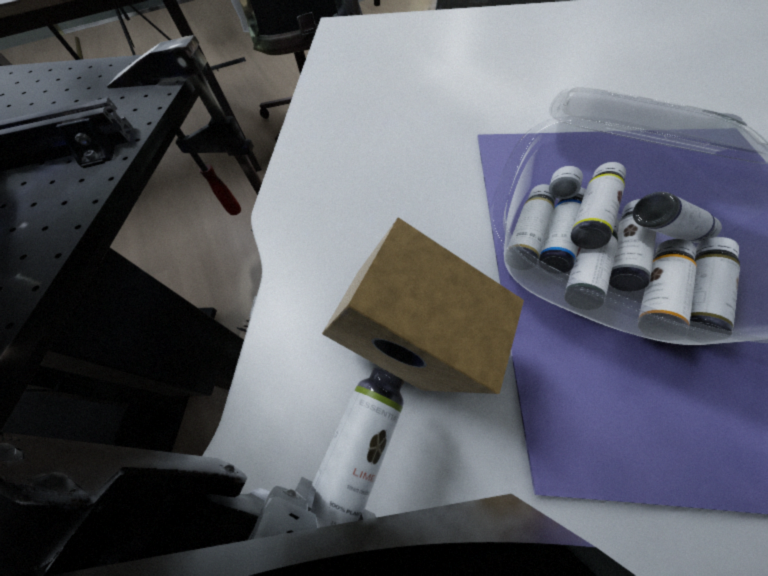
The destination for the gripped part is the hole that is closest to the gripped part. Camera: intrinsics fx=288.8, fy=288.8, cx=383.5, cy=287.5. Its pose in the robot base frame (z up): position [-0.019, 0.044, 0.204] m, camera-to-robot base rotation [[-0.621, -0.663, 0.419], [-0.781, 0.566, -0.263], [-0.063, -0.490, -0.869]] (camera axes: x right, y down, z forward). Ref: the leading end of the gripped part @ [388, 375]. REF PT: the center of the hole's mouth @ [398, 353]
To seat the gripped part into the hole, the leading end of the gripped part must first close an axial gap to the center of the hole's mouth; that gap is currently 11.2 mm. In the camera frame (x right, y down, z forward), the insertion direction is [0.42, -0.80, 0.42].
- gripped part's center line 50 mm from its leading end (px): [340, 489]
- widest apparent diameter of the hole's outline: 55 px
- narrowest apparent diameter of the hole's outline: 14 px
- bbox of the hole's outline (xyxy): [373, 339, 424, 366]
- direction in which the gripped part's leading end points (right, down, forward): [0.40, -0.82, 0.41]
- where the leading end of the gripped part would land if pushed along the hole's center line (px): [397, 354]
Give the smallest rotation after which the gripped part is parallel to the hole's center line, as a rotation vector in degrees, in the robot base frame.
[1, 1, -1]
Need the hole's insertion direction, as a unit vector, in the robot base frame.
[0.45, -0.89, 0.00]
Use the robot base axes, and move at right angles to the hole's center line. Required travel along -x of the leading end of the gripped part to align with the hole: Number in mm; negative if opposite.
0.4
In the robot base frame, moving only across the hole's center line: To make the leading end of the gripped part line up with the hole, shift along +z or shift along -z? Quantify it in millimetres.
+z, 2.1 mm
